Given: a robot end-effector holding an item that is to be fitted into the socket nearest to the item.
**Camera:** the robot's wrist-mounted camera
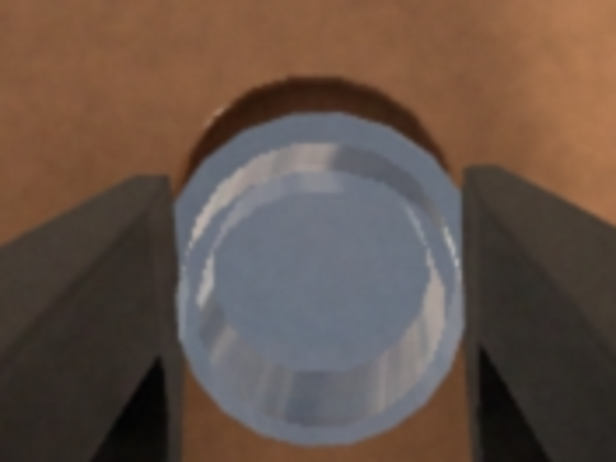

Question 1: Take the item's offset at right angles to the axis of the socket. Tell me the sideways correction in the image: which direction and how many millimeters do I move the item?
Left, 1.6 mm

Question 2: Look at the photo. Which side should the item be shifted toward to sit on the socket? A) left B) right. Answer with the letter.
A

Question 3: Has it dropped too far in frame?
Yes

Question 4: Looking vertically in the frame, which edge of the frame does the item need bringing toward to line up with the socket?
The top edge

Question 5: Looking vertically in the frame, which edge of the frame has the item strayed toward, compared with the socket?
The bottom edge

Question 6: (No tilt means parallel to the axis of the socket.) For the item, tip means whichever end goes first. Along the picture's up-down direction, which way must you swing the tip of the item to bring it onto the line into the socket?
Downward

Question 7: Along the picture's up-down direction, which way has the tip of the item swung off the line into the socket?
Upward

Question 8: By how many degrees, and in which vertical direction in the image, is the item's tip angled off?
8° up
